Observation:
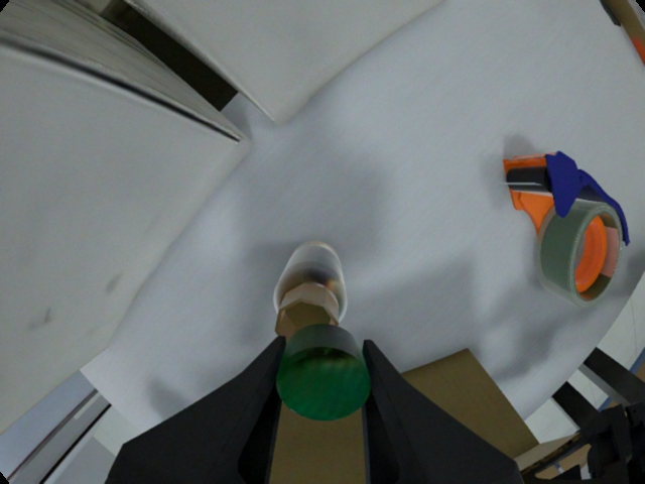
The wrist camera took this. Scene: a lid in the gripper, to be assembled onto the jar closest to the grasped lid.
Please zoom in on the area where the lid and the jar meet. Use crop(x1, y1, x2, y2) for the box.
crop(210, 280, 400, 470)
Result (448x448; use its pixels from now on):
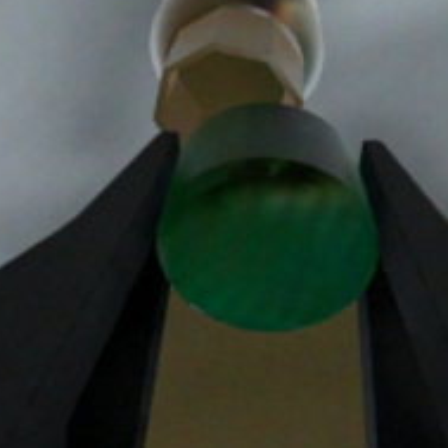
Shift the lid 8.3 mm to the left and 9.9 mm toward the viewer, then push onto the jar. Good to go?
No. Tilt the lid's tail end 7.4° away from the viewer, pivoting on its leading end. Then make that move, and slide it straight on.
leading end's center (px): (267, 185)
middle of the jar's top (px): (226, 113)
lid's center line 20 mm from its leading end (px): (265, 248)
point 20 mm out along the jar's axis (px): (215, 178)
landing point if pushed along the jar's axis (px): (268, 164)
